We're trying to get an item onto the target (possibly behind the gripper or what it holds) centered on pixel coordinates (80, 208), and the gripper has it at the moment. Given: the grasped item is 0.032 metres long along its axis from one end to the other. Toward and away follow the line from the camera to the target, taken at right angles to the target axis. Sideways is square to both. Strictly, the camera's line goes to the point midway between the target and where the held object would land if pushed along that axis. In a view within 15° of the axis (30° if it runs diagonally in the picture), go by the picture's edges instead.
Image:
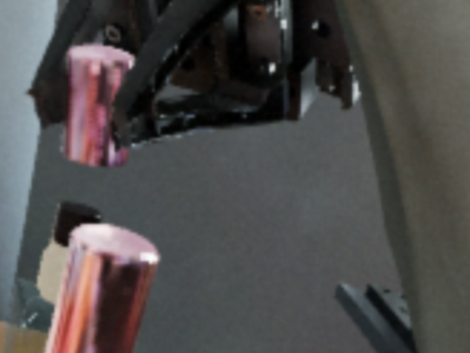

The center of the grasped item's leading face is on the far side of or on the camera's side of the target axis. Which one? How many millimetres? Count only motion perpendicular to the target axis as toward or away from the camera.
Hard to tell from this view: somewhere between 8.0 mm to the far side and 22.0 mm to the far side. I'd look again from closer, or from another side.

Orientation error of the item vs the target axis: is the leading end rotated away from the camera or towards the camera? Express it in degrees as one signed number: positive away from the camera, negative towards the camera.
7

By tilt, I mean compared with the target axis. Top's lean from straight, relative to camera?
7° toward the camera.
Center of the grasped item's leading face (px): [94, 156]
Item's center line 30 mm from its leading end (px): [101, 54]
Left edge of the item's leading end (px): [61, 151]
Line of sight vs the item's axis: 73°
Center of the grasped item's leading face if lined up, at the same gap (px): [89, 161]
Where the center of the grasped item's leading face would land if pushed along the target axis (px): [86, 200]
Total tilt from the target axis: 9°
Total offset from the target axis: 11.0 mm
